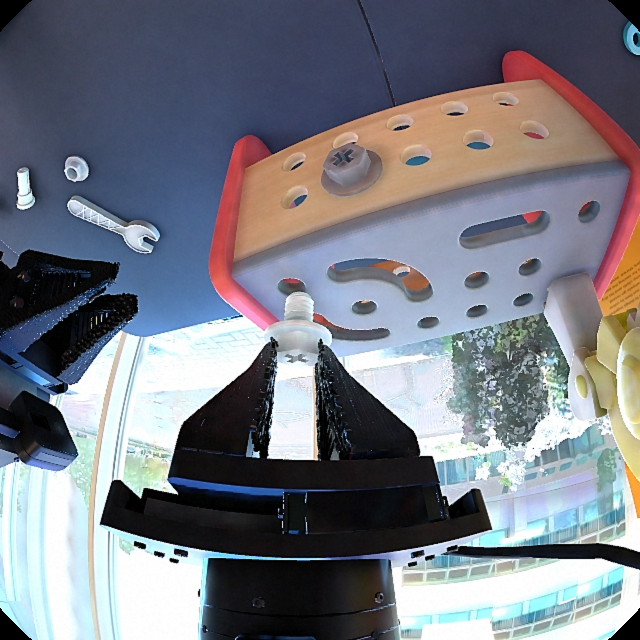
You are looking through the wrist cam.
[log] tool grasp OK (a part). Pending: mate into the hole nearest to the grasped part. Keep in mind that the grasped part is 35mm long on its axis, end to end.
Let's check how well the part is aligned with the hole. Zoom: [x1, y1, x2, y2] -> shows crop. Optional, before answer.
[240, 260, 370, 390]
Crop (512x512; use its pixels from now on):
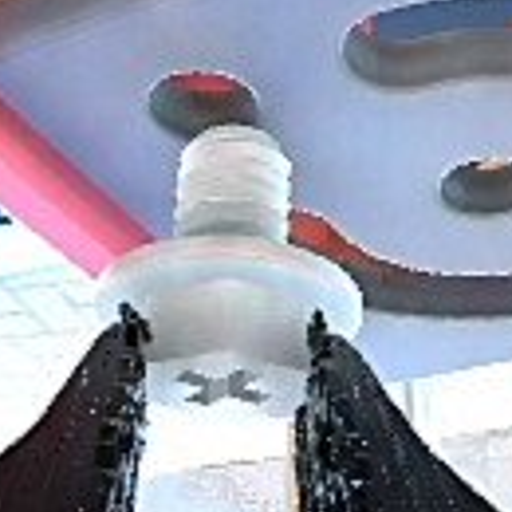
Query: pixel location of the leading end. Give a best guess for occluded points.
[232, 151]
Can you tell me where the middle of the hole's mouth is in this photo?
[202, 108]
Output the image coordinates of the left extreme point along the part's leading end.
[182, 148]
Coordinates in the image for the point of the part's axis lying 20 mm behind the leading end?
[225, 280]
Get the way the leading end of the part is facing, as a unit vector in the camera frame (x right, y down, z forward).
[0.01, -0.86, 0.51]
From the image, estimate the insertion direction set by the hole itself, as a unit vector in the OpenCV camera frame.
[0.01, -0.86, 0.52]
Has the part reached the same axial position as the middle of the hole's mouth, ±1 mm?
No
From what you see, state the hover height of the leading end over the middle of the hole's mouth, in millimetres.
6.8
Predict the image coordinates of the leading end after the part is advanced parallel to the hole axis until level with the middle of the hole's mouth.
[234, 112]
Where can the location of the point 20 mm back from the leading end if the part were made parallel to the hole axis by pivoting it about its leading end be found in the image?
[225, 279]
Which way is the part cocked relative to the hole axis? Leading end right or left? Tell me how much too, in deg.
0°
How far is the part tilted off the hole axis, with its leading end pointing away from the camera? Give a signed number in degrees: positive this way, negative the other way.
-1
